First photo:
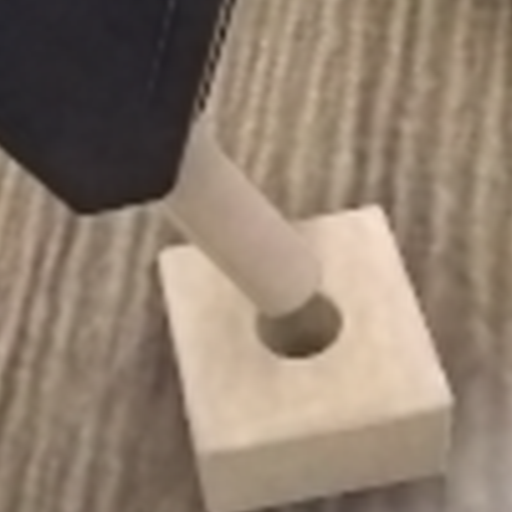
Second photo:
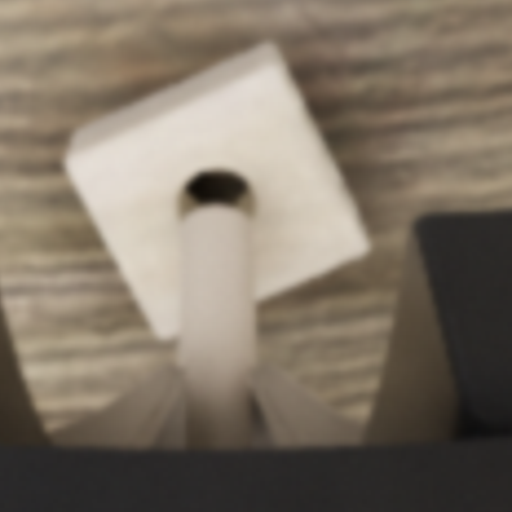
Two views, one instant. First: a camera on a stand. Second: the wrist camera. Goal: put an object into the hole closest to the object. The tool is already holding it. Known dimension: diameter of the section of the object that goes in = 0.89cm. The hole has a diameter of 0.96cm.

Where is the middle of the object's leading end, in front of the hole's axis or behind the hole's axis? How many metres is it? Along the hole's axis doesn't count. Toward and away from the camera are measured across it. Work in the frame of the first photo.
0.000 m
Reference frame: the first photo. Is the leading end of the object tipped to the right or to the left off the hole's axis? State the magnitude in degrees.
right, 31°
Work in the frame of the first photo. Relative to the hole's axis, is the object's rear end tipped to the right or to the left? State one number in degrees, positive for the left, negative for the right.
31
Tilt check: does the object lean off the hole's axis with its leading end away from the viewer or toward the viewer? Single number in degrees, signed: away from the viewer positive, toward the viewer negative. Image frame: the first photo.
-11
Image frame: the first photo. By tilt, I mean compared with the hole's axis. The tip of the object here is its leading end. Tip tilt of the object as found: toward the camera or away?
As found, the tip is tilted 11° toward the camera.
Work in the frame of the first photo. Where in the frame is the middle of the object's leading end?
(292, 287)
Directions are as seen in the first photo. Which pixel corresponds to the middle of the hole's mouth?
(297, 321)
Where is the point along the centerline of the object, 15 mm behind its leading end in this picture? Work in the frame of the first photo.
(212, 201)
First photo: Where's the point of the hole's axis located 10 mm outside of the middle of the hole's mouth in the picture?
(294, 267)
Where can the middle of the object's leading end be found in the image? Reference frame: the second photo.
(217, 224)
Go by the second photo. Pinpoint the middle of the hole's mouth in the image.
(217, 206)
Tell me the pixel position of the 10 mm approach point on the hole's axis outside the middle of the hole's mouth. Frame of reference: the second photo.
(218, 231)
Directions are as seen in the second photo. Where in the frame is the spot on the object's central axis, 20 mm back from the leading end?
(216, 358)
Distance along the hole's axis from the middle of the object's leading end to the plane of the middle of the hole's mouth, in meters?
0.006 m
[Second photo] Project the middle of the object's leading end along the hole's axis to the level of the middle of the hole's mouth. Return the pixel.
(216, 209)
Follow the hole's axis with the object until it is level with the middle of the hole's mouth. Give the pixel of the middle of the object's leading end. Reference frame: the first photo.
(294, 320)
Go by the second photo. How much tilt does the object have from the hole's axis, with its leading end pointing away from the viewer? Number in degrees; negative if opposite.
-33
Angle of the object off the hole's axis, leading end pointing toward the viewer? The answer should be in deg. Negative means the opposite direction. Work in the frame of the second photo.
33
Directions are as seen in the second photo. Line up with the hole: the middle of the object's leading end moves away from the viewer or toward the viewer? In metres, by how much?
0.000 m
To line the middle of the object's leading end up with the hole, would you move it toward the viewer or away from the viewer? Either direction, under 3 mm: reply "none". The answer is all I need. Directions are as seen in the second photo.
none
